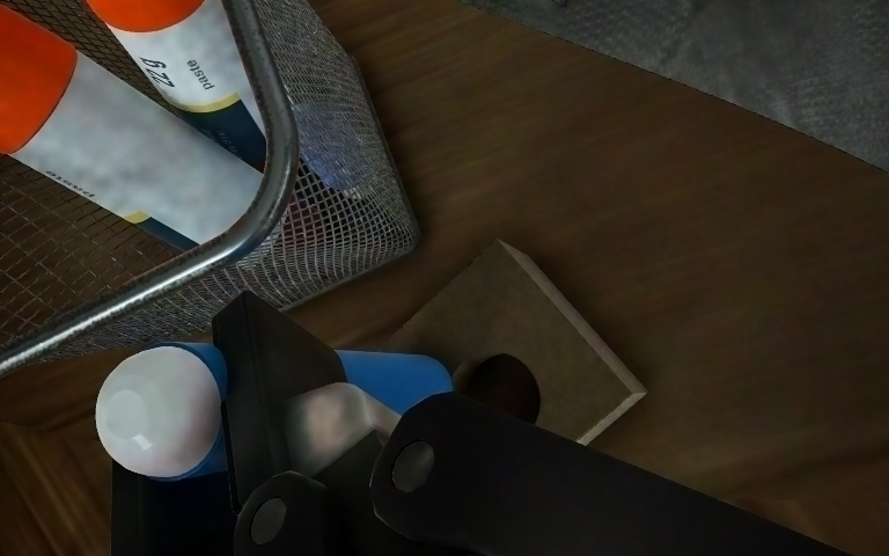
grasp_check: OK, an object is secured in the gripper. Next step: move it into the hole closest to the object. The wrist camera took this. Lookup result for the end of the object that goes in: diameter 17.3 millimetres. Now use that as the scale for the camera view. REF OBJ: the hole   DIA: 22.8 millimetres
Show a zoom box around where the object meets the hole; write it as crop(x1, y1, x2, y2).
crop(230, 166, 620, 556)
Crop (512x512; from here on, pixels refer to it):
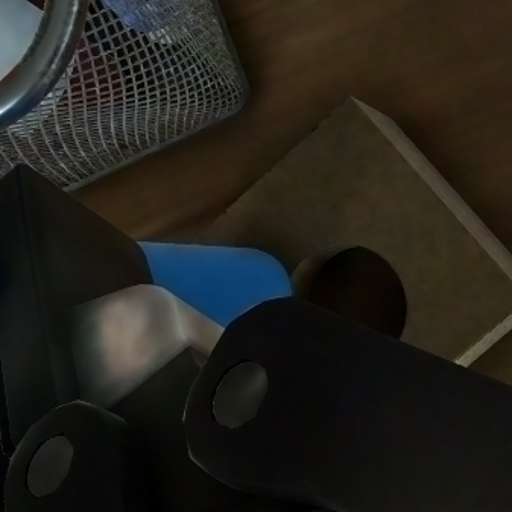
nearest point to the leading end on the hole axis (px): (337, 308)
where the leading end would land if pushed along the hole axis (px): (255, 295)
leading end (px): (248, 296)
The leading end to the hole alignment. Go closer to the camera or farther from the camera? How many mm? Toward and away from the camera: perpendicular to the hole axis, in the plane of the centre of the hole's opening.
closer, 16.6 mm
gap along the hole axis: 4.1 mm
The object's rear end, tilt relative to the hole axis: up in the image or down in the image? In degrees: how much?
down, 1 degree
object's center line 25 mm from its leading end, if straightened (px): (192, 297)
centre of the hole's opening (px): (344, 307)
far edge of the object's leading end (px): (203, 298)
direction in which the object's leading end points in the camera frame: [0.32, 0.09, 0.94]
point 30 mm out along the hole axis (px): (290, 311)
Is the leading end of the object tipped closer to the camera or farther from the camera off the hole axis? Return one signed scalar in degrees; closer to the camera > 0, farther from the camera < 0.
0
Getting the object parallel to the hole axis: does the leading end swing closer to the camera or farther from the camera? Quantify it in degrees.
0 degrees
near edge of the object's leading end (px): (293, 293)
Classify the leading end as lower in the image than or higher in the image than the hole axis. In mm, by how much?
higher, 3.0 mm
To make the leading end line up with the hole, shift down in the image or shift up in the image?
down
